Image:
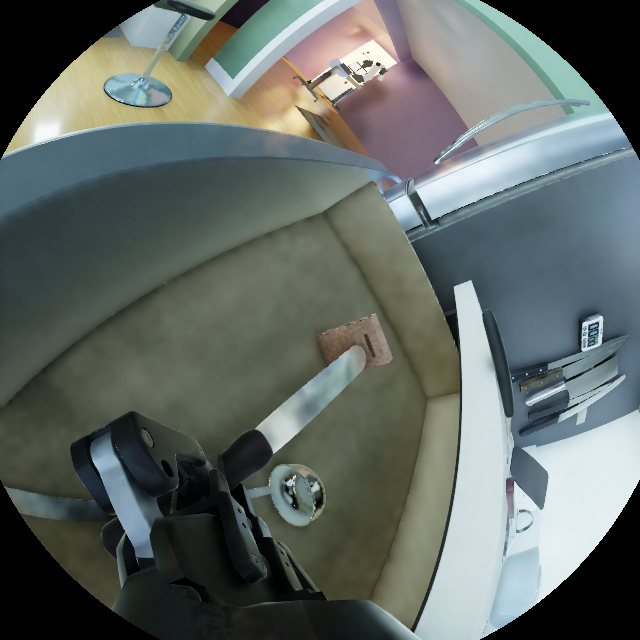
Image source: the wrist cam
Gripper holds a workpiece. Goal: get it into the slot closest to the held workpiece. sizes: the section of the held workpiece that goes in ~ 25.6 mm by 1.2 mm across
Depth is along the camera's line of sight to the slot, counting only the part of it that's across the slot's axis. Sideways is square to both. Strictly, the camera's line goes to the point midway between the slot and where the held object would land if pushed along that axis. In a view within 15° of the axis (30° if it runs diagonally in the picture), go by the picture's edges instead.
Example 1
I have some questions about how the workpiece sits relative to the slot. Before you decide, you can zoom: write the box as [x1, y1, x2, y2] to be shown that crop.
[290, 310, 390, 410]
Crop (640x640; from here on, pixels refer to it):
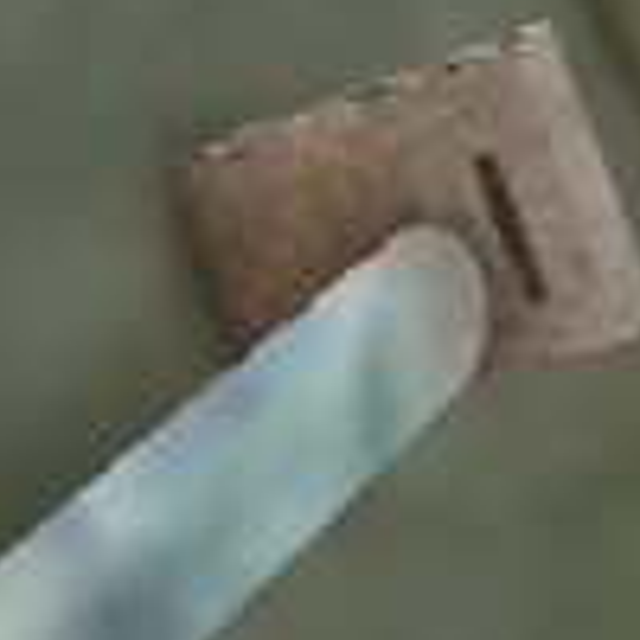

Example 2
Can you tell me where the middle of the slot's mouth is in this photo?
(512, 233)

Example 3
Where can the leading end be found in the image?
(475, 267)

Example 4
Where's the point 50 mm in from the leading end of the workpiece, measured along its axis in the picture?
(323, 408)

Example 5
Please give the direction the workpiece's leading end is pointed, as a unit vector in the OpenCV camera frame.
[0.59, -0.33, 0.74]

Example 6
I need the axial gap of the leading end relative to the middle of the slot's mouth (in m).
0.001 m

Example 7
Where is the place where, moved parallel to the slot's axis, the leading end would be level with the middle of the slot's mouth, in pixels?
(478, 265)

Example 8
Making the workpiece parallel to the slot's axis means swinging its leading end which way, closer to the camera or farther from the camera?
farther

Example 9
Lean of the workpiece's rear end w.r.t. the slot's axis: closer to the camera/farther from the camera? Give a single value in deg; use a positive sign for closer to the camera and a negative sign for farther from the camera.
-6

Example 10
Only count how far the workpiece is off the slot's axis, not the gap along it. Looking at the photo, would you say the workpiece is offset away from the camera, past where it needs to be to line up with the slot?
Yes

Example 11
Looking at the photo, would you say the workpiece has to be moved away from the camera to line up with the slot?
No

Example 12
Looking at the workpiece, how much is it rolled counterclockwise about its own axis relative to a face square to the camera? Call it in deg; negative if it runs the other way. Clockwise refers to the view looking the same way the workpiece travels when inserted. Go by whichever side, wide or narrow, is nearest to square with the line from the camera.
-24
